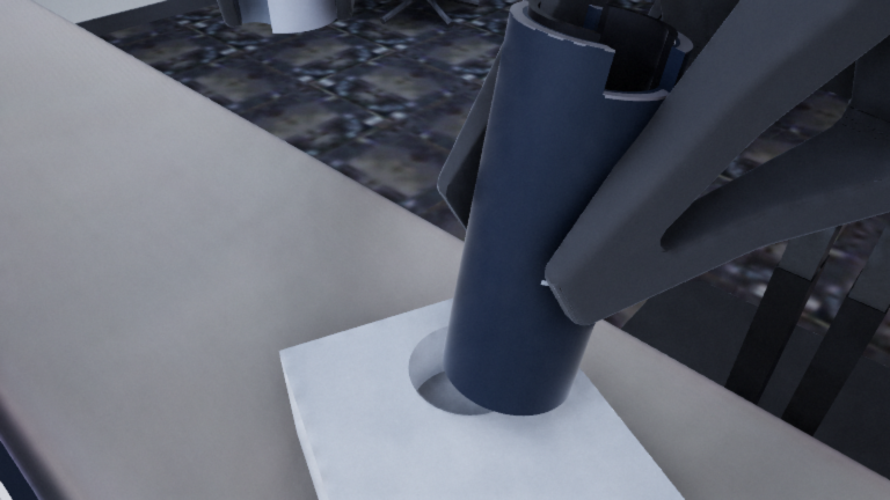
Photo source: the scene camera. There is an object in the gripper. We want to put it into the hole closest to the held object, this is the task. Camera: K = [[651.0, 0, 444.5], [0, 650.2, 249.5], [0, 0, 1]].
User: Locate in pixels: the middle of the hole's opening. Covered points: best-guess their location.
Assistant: (468, 366)

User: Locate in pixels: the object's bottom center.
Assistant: (506, 368)

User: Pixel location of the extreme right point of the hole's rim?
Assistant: (527, 371)

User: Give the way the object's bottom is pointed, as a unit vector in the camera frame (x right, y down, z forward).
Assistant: [-0.15, 0.83, 0.54]

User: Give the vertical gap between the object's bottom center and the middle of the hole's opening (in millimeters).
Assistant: 13.9 mm

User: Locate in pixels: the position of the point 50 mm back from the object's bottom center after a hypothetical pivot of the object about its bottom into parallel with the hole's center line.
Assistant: (532, 113)

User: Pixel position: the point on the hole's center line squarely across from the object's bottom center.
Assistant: (470, 318)

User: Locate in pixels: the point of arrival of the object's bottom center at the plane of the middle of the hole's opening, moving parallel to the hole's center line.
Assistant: (501, 416)

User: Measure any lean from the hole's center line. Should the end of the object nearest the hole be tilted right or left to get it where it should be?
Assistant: right

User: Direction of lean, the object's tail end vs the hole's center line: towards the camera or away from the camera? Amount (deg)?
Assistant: away, 6.4 degrees

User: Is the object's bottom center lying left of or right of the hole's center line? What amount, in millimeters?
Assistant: right, 7.4 mm

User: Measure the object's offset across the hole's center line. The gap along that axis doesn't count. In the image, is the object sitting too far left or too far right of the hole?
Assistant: Right

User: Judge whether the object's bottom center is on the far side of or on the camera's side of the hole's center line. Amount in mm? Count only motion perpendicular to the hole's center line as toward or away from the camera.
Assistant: camera's side, 11.9 mm

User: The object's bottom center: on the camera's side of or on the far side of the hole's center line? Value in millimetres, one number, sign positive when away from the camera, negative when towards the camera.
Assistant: -11.9

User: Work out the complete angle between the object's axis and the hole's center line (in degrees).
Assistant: 9.8 degrees
